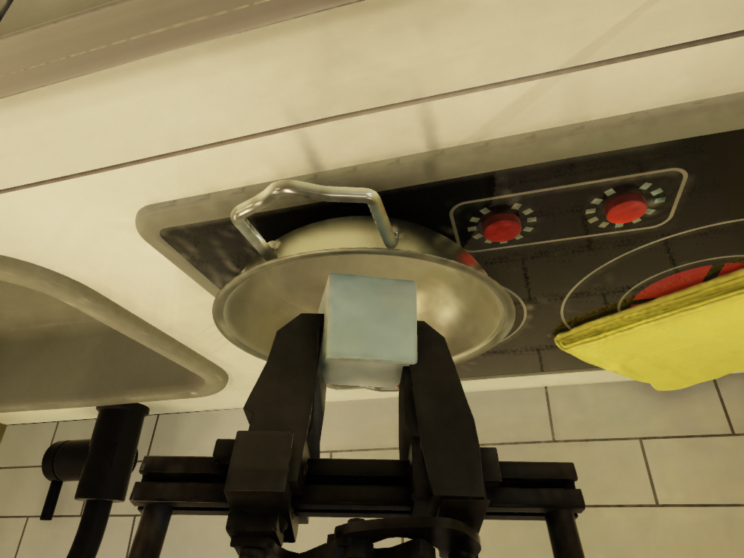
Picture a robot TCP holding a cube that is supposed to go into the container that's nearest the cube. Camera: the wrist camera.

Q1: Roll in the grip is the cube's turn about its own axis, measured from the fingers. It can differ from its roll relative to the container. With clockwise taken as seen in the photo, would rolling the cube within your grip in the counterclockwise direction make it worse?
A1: No
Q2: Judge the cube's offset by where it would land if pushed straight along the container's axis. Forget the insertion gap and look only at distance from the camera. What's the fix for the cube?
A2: Move it away from the camera.
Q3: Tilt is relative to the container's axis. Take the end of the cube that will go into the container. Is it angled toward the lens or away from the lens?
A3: Toward the lens
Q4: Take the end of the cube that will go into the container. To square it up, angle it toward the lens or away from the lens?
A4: Away from the lens
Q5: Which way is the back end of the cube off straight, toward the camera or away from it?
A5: Away from the camera, by 1.9°.
